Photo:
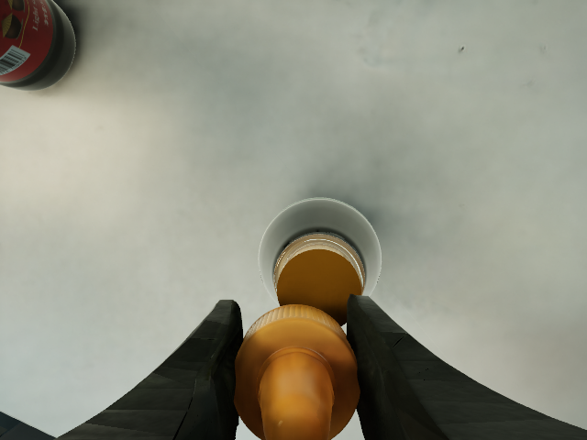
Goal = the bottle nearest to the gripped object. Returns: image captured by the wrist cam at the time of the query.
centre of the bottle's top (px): (318, 291)
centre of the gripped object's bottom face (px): (295, 361)
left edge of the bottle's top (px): (276, 286)
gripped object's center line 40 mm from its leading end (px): (296, 422)
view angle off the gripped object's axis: 15 degrees
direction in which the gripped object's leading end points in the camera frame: [0.00, 0.05, 1.00]
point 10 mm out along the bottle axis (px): (318, 298)
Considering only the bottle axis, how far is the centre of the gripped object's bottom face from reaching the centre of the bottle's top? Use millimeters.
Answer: Unclear when looking along the axis: about 2 to 16 mm. A look from the side would settle it.
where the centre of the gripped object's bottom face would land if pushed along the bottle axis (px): (298, 345)
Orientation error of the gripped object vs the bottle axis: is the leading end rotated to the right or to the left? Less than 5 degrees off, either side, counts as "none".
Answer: none
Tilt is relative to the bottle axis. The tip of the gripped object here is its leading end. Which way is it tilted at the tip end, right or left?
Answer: left
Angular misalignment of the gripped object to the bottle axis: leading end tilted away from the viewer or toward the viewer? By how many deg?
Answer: away, 6 degrees
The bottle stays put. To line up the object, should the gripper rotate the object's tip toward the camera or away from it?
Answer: Rotate the tip 6° toward the camera.
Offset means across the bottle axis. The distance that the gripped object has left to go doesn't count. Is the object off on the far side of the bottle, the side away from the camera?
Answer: Yes
